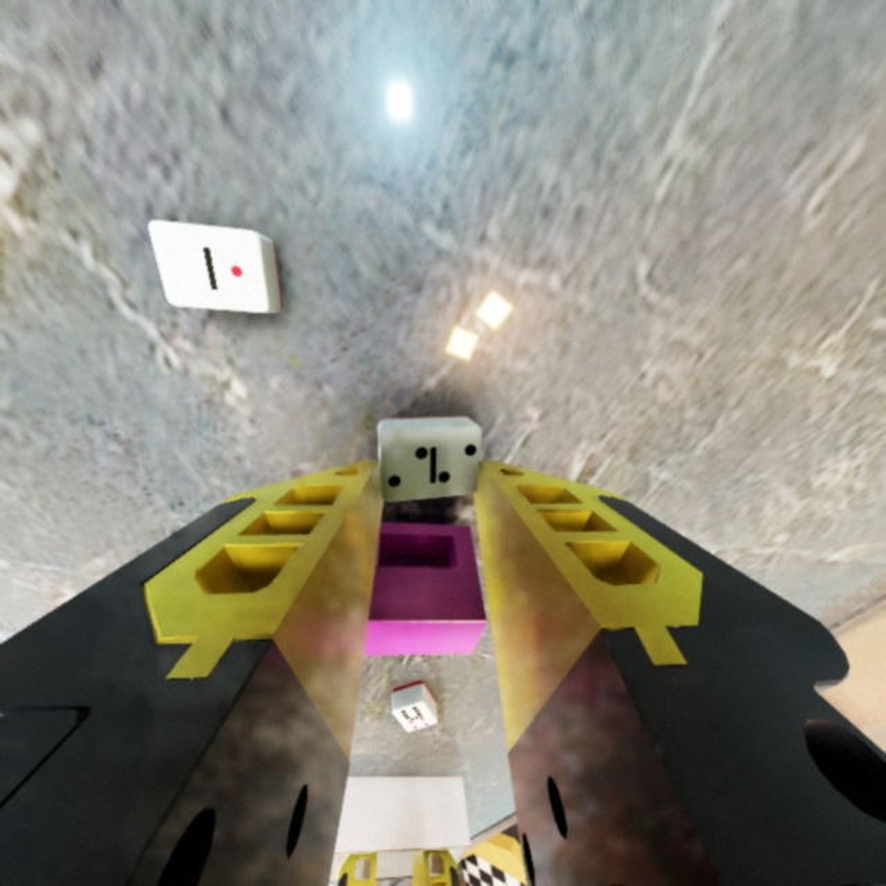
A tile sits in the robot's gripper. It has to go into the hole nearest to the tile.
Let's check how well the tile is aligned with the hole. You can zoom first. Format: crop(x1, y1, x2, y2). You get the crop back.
crop(270, 380, 530, 640)
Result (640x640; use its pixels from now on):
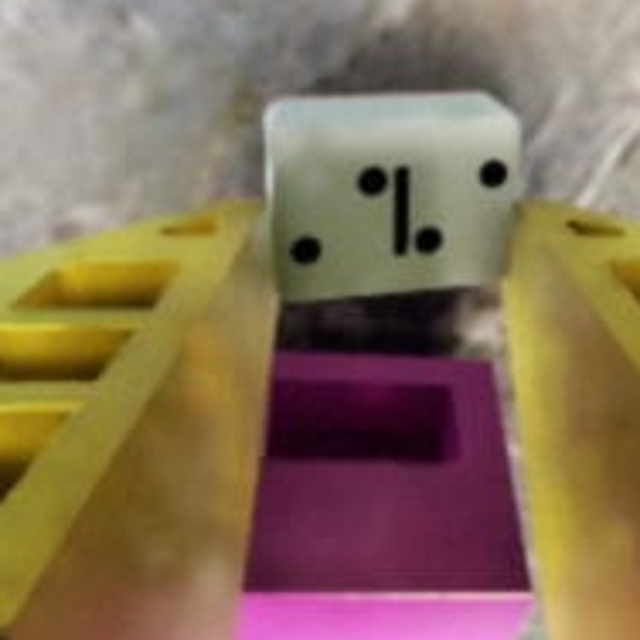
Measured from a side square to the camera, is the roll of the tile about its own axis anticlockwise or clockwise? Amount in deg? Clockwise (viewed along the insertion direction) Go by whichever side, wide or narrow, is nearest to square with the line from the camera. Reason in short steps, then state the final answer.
Across its leading end, its midline runs from [274, 281] to [495, 261]
Square to the camera, that would run from [275, 270] to [500, 271]
So it's rolled about 12° anticlockwise
Answer: anticlockwise, 12°
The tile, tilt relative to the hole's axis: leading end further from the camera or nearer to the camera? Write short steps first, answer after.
If it were straight, the tile would be seen about 46° from end-on
It's seen about 63° from end-on
Its tail end leans 63 - 46 = 17° further from the camera, so its leading end points nearer to the camera
Answer: nearer
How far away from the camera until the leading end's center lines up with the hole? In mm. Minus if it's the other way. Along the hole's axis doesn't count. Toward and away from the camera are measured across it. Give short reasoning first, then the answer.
Leading end at [388, 271], hole at [362, 419]
Gap along the axis ≈ 34.1 mm
Pushed straight in, it lands at [363, 429]
Its miss has a component of 10.0 px nearer to the camera
Scale that way ≈ 5.67 px/mm
Offset = 10.0 / 5.67 = 1.8 mm
Answer: 1.8
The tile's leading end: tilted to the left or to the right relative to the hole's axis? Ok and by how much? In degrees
right, 8°
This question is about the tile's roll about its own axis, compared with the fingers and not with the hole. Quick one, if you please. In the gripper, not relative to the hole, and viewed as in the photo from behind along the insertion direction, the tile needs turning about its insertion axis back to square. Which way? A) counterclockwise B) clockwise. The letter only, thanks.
B
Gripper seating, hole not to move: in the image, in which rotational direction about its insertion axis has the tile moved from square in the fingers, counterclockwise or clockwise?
Counterclockwise
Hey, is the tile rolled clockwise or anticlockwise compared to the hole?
anticlockwise
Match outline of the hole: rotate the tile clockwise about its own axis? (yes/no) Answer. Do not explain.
yes
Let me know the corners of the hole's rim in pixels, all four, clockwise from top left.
[269, 378], [452, 384], [461, 462], [260, 458]
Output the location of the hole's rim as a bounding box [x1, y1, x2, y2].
[260, 378, 461, 462]
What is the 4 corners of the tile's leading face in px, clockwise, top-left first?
[271, 257], [480, 240], [513, 285], [277, 308]
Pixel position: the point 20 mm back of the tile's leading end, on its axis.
[390, 119]
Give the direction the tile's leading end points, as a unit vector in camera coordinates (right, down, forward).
[-0.03, 0.95, 0.32]
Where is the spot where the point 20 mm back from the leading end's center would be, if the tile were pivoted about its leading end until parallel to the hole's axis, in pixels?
[409, 143]
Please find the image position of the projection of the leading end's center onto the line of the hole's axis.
[387, 261]
